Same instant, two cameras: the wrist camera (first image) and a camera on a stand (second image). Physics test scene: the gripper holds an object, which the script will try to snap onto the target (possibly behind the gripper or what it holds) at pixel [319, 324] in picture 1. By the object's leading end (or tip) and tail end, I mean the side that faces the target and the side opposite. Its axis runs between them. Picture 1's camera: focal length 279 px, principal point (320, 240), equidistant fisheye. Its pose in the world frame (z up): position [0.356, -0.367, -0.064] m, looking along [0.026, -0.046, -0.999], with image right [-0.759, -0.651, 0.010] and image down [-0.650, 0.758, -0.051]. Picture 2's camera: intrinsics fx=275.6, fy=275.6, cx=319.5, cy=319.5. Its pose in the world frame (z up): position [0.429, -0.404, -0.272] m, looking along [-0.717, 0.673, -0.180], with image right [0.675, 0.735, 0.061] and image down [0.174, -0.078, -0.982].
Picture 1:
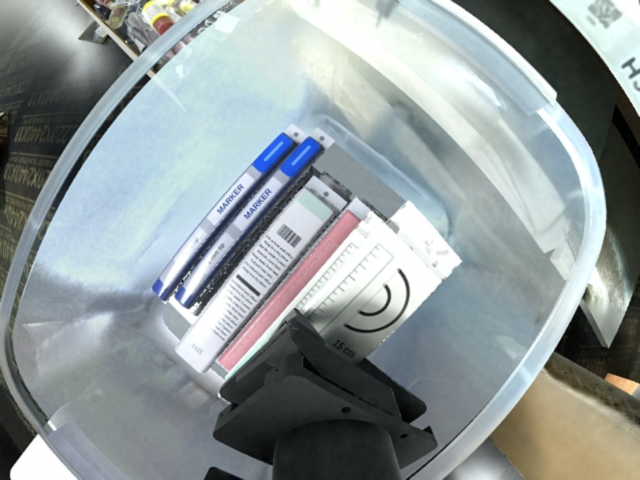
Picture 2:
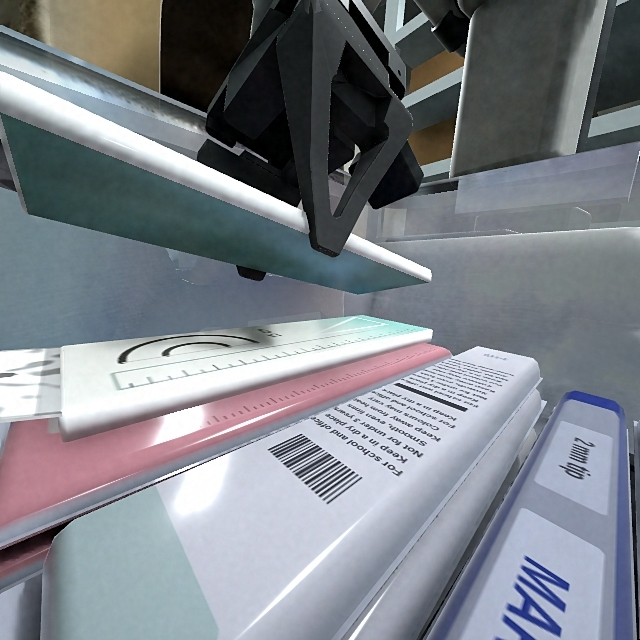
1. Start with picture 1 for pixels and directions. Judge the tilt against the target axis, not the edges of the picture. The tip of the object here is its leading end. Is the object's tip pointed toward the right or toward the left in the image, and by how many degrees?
Toward the left, 3.9°
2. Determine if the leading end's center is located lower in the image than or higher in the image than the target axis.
lower
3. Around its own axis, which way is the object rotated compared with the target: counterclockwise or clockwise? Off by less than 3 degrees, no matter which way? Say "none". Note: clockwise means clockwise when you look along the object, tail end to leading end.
none
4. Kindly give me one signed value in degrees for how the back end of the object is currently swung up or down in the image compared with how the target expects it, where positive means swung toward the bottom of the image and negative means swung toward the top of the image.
+16.5°
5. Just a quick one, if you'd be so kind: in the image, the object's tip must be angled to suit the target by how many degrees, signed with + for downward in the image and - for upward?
+16.5°
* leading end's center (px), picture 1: (321, 343)
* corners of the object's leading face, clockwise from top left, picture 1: (382, 220), (438, 277), (277, 422), (219, 389)
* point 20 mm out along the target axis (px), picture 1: (320, 330)
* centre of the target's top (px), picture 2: (282, 337)
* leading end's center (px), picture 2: (286, 258)
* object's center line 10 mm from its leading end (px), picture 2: (287, 239)
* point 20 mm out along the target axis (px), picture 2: (283, 299)
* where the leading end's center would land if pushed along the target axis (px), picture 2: (283, 335)
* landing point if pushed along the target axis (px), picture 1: (320, 329)
